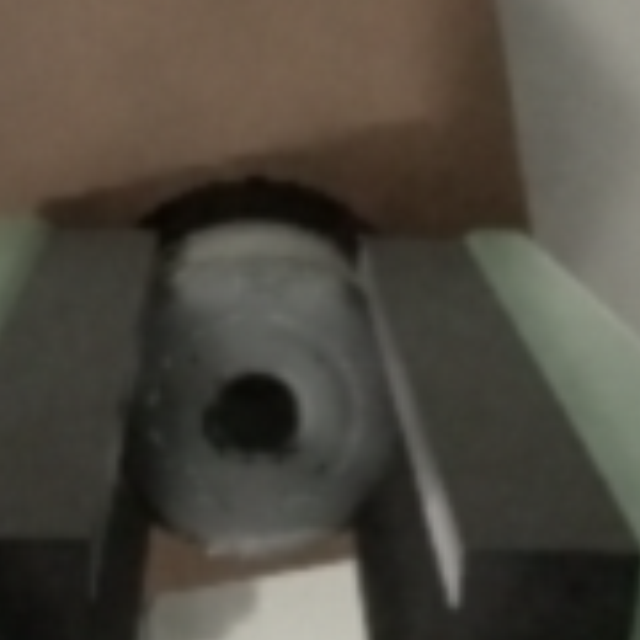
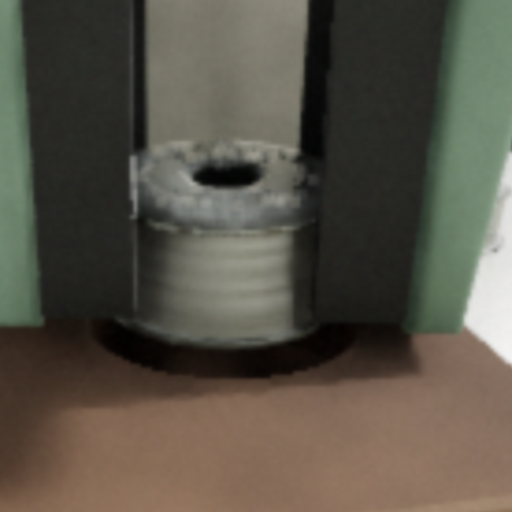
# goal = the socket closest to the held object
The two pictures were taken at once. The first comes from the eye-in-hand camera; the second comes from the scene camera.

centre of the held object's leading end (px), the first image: (254, 361)
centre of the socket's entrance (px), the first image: (252, 335)
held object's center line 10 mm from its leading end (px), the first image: (255, 406)
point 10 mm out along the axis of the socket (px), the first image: (253, 388)
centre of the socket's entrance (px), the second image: (222, 317)
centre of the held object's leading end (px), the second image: (221, 296)
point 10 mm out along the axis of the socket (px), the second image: (226, 211)
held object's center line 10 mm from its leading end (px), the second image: (224, 193)
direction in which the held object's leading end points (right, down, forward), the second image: [-0.02, 0.87, 0.50]
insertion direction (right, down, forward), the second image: [-0.02, 0.90, 0.43]
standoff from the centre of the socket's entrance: 1.4 mm
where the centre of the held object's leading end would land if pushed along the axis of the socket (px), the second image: (220, 311)
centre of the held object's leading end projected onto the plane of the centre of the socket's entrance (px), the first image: (254, 353)

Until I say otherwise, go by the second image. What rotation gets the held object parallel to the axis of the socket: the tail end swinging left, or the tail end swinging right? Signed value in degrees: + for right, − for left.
0

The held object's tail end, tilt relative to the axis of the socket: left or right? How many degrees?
0°

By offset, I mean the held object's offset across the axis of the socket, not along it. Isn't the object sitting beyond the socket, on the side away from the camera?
Yes

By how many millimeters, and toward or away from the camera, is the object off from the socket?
1.5 mm away from the camera.

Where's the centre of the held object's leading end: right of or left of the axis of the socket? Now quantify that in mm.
left, 0.2 mm

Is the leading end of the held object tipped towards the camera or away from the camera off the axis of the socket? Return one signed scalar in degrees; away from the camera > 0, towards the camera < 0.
+5
